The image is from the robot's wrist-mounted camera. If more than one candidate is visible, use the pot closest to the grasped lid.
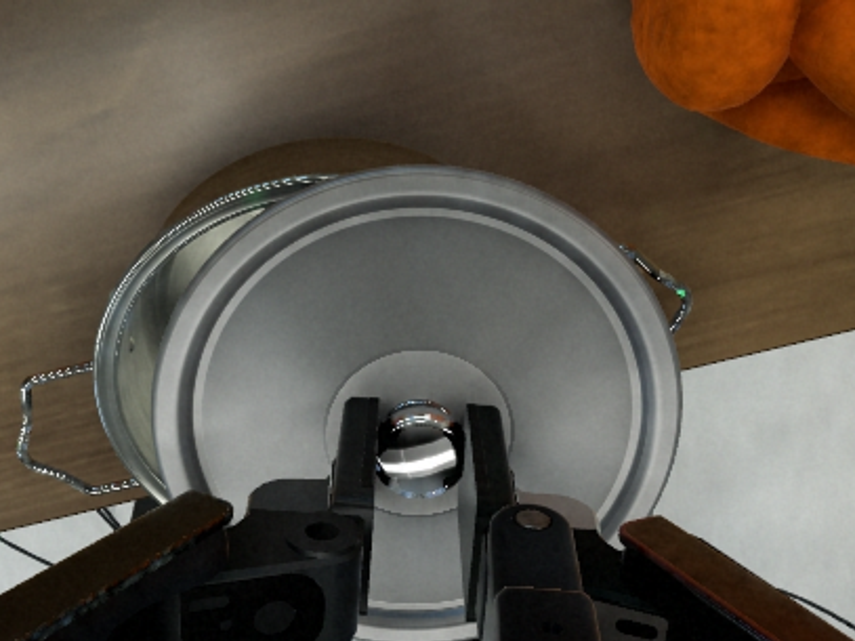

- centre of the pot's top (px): (341, 400)
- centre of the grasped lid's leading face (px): (421, 412)
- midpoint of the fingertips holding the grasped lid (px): (418, 453)
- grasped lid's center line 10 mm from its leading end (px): (423, 436)
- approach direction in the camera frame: [-0.04, -0.61, 0.79]
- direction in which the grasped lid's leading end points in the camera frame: [-0.03, -0.42, 0.91]
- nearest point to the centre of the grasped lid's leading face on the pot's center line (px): (340, 451)
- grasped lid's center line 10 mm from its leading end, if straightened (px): (424, 446)
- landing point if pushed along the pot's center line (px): (417, 361)
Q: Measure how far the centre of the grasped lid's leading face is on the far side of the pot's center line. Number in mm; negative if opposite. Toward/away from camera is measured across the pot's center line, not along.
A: -9.1
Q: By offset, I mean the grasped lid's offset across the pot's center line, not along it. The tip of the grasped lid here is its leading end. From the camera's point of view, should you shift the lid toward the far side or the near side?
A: The far side
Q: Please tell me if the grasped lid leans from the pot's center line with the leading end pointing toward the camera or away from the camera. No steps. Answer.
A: away
